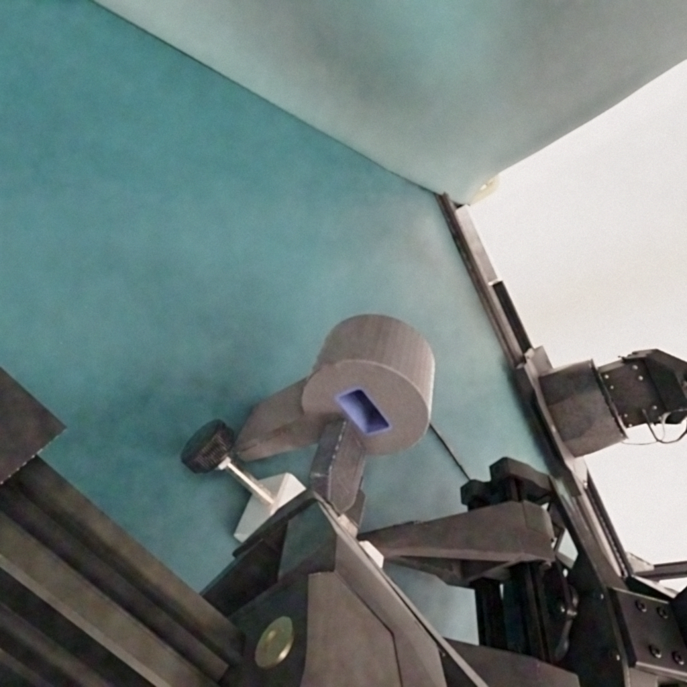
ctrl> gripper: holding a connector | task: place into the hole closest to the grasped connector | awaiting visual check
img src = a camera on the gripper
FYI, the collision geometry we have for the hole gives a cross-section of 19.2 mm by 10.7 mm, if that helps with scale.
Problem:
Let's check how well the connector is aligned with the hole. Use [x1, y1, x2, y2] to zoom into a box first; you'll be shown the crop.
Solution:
[240, 360, 440, 560]
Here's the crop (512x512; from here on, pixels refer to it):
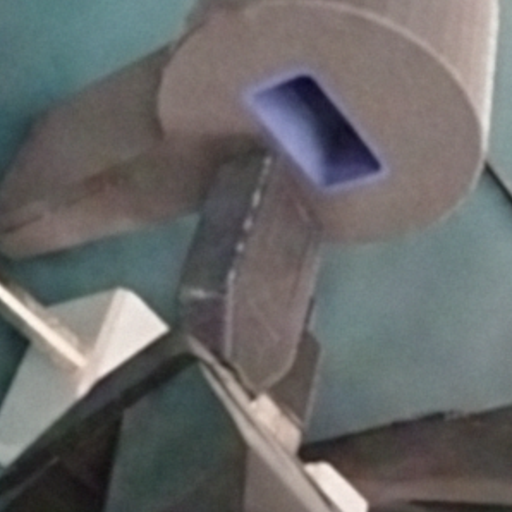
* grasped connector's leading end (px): (274, 192)
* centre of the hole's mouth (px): (315, 133)
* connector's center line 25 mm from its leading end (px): (228, 344)
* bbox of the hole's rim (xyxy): [243, 71, 387, 190]
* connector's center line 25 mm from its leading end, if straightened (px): (231, 345)
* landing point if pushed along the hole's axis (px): (277, 180)

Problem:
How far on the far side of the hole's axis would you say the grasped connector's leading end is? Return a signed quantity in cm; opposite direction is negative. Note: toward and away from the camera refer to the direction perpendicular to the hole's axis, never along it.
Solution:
1.10

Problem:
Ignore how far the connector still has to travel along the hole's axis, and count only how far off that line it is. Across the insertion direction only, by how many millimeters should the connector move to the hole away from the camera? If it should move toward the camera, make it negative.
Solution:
-11.0 mm

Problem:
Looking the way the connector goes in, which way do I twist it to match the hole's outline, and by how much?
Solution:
Counterclockwise, 9°

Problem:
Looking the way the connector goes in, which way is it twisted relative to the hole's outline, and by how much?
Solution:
Clockwise, 9°

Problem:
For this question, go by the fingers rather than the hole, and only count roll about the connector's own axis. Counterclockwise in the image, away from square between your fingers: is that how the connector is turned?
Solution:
No

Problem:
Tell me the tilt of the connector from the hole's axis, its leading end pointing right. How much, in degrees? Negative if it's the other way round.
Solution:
1

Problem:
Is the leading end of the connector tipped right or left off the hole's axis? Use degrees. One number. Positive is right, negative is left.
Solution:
1

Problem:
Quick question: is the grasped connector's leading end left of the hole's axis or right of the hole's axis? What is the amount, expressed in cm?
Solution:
left, 0.33 cm

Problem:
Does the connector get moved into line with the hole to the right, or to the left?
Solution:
right

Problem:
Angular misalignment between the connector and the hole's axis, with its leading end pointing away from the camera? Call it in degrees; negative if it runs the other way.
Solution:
0
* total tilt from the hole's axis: 1°
